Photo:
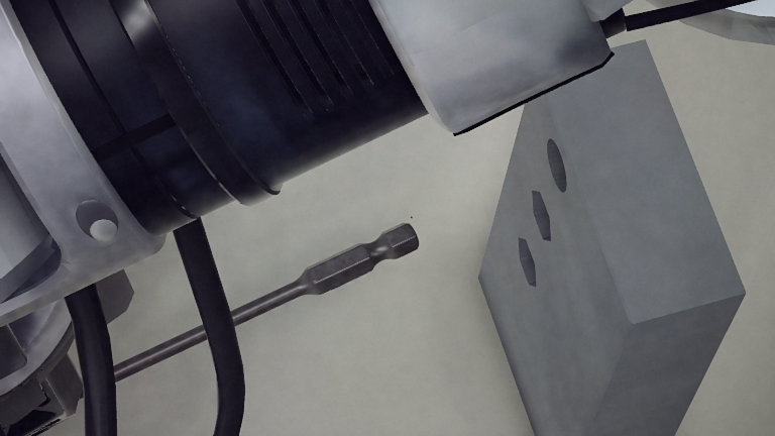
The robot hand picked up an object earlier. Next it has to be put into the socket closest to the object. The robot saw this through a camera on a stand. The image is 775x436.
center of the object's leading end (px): (413, 234)
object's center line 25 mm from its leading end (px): (313, 281)
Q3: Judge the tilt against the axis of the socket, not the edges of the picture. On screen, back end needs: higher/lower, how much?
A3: Higher, 10°
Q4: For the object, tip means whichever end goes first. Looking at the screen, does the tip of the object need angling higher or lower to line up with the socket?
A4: Lower
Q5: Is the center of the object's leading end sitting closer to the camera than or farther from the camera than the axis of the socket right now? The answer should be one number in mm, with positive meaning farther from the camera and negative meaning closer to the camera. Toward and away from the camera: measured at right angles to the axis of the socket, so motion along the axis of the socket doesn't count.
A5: -4
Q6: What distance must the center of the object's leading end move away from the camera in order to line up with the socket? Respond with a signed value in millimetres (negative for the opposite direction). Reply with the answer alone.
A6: 4
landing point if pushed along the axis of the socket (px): (541, 200)
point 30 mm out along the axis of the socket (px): (415, 249)
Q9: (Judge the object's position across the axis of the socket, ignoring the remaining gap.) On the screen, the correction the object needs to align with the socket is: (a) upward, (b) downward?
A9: (b) downward
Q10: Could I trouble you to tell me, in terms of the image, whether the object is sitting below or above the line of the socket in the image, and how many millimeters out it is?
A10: Above, 3 mm
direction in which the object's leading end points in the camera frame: [0.89, -0.41, 0.21]
